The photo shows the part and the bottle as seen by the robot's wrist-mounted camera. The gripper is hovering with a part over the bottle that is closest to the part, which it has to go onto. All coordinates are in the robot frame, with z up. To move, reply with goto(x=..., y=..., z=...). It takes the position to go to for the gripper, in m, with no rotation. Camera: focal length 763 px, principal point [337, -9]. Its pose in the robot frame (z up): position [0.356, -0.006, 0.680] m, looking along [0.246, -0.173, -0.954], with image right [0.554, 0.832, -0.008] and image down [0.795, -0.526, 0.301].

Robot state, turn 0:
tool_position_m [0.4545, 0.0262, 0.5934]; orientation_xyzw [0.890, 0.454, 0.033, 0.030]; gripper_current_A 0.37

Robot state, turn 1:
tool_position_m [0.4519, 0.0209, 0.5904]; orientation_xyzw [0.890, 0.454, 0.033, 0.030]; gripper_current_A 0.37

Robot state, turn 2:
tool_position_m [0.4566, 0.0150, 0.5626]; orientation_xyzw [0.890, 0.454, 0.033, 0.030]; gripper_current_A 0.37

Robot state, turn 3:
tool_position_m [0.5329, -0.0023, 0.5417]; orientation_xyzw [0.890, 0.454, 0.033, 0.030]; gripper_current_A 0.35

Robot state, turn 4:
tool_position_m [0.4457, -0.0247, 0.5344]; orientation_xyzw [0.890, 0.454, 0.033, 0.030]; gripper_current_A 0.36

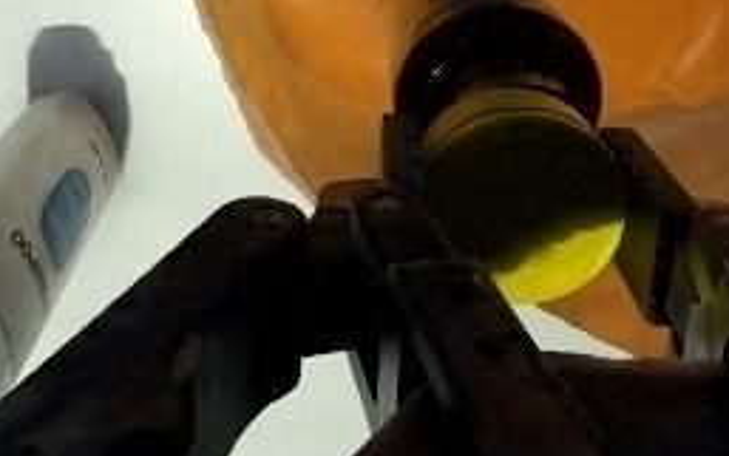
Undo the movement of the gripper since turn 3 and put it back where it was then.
goto(x=0.5329, y=-0.0023, z=0.5417)
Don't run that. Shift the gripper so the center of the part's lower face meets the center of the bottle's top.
goto(x=0.4450, y=-0.0202, z=0.5306)
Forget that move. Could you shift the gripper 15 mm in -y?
goto(x=0.4457, y=-0.0397, z=0.5344)
